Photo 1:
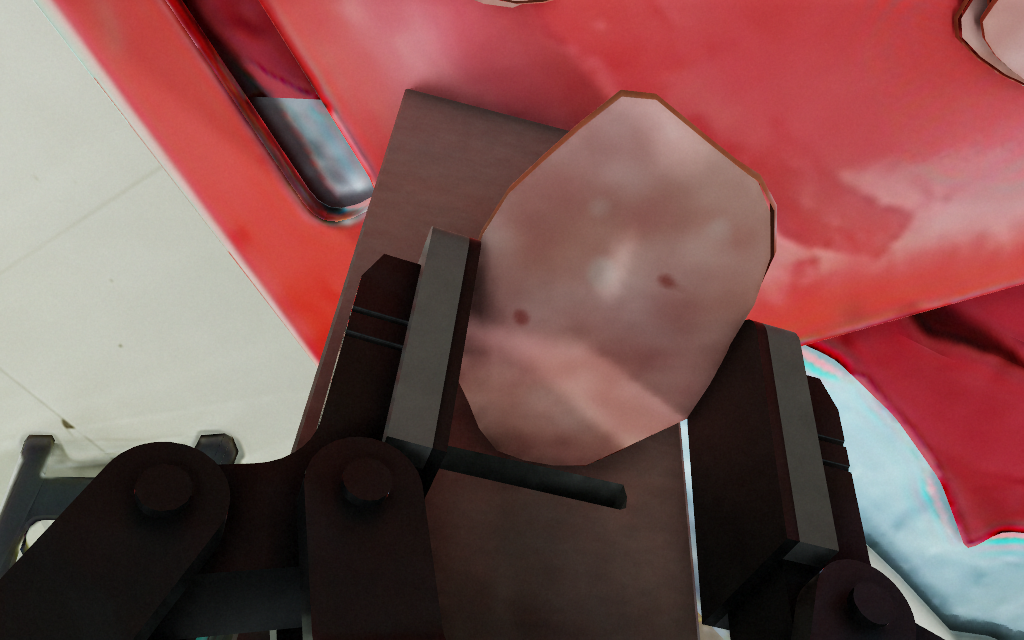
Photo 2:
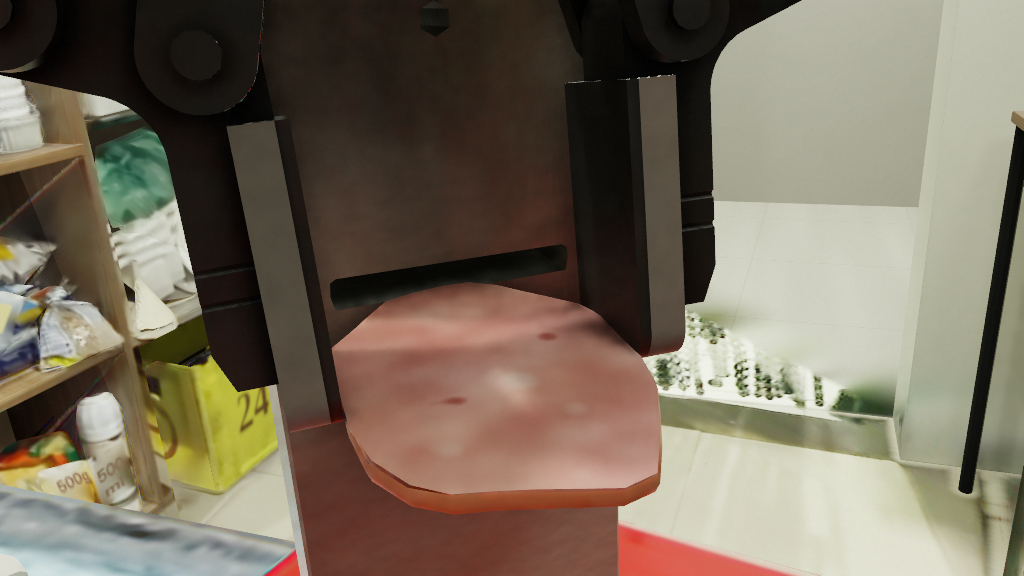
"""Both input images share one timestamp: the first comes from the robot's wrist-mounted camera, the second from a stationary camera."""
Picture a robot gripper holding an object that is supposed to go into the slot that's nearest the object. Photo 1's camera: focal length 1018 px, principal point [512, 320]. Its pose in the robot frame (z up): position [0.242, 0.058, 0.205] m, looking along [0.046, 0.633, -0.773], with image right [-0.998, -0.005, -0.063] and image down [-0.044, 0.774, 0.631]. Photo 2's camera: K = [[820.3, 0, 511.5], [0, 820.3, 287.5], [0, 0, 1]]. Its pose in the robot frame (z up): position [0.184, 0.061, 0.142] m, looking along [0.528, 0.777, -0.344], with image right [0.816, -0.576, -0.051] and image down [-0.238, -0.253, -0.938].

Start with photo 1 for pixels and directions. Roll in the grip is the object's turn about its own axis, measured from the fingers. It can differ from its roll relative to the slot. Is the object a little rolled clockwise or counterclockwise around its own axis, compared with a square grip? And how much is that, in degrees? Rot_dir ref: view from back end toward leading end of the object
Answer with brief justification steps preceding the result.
Across its leading end, its midline runs from [493, 451] to [585, 468]
Square in the fingers, that would run from [493, 450] to [585, 469]
So it's rolled about 2° counterclockwise
Final answer: 2 degrees counterclockwise
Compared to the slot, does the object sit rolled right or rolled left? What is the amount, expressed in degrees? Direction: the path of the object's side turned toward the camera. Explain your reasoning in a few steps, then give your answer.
Across its leading end, its midline runs from [493, 451] to [585, 468]
Matched to the slot, that would run from [493, 449] to [585, 470]
So it's rolled about 3° right
Final answer: 3 degrees right
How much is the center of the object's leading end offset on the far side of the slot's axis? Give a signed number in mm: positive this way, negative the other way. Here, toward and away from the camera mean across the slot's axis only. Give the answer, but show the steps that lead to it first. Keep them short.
Photo 1: leading end at [539, 460], slot at [497, 469]
Photo 2: leading end at [424, 295], slot at [454, 274]
Let g be the gap along the axis, d the offset away from photo 1's camera, and s the offset to the right in photo 1
s ≈ 5.7 mm
In photo 1 it looks 3.7 mm out along the axis: 0.68 g + 0.73 d - 0.02 s = 3.7
In photo 2 it looks 6.1 mm across the axis (down is positive): 0.78 d + 0.63 s = 6.1
Solving: g = 2.2 mm, d = 3.2 mm
Final answer: 3.2
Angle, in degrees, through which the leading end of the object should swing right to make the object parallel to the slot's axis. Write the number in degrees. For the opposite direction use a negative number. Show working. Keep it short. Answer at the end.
Leading end at [539, 460]
50 mm back along its center line: [643, 201]
If it were straight, that would be at [642, 205]
The difference has a component of 0.1 px left
At about 7.79 px/mm, that's 0.1 / 7.79 = 0.0 mm
Its back end leans asin(0.0 / 50) = 0° that way
Final answer: 0
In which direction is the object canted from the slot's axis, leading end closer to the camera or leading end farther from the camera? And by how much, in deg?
1 degree closer
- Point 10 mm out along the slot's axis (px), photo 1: [513, 426]
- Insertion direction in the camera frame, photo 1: [-0.25, 0.74, 0.62]
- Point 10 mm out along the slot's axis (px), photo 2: [473, 292]
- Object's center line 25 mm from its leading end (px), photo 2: [470, 353]
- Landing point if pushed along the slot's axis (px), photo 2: [421, 291]
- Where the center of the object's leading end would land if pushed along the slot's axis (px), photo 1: [535, 468]
